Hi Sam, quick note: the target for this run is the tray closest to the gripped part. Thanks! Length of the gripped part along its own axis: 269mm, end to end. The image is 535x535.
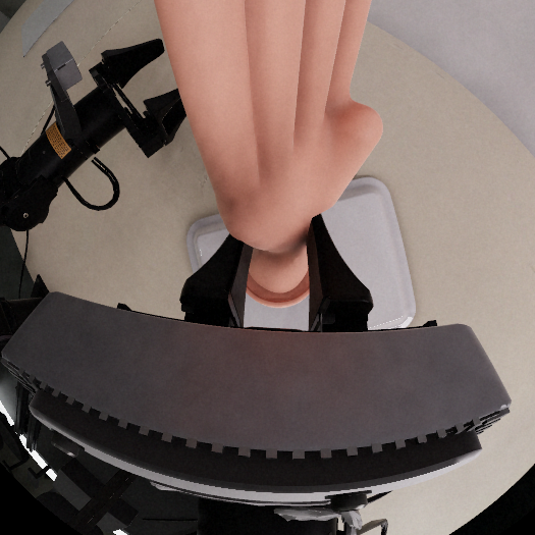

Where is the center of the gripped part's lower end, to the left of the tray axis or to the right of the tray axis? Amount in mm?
19 mm left

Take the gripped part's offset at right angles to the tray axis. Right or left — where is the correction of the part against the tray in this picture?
Right

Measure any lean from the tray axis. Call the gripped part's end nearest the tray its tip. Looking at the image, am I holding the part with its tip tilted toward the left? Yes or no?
Yes

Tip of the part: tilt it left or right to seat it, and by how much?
Right by 5°

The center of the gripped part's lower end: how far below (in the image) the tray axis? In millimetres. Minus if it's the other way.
-16

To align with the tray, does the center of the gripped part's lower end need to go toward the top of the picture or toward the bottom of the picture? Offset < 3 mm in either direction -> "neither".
Down

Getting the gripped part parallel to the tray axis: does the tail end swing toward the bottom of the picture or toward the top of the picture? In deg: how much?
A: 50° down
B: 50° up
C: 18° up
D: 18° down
D

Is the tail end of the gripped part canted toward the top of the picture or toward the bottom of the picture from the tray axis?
Up
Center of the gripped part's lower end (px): (278, 268)
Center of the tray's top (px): (299, 280)
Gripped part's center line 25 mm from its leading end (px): (278, 262)
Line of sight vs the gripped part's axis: 13°
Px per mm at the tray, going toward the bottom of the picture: 0.9
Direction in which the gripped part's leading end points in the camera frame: [-0.03, 0.41, 0.91]

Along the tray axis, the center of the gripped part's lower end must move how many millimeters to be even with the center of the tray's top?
Can't tell exactly from nearly end-on: roughly 22 to 52 mm. A side view would help.
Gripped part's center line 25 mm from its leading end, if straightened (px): (275, 271)
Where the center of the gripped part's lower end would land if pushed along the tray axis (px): (282, 265)
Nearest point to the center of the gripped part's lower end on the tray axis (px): (298, 285)
